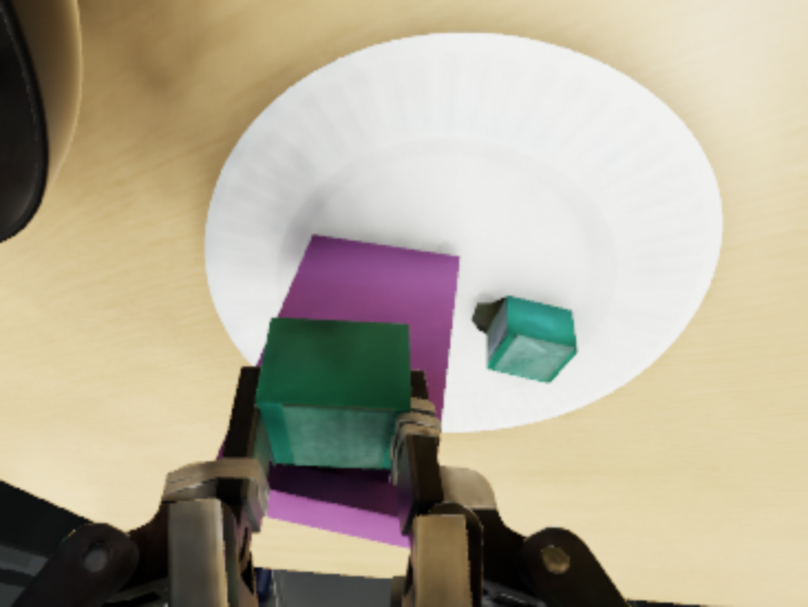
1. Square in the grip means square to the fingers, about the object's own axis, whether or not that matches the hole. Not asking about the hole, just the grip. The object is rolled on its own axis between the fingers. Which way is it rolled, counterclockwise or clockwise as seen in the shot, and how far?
Clockwise, 2.2°
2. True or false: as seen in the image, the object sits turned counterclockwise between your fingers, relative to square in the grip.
False
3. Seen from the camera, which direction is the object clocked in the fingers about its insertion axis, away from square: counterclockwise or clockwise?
clockwise
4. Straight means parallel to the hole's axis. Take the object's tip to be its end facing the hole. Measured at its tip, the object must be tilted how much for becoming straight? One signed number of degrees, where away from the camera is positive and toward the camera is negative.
-3.8°
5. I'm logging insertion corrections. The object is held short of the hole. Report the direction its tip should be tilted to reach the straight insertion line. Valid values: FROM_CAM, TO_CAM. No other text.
TO_CAM
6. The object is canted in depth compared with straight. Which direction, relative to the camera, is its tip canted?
Away from the camera
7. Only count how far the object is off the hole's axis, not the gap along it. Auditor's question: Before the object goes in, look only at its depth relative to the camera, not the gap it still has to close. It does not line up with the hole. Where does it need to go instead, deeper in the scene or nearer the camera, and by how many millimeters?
Deeper in the scene, 1.7 mm
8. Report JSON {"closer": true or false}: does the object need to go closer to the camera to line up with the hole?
{"closer": false}
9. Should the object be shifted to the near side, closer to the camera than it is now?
No
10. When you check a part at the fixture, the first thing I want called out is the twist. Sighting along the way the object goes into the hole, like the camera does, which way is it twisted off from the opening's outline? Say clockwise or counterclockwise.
counterclockwise
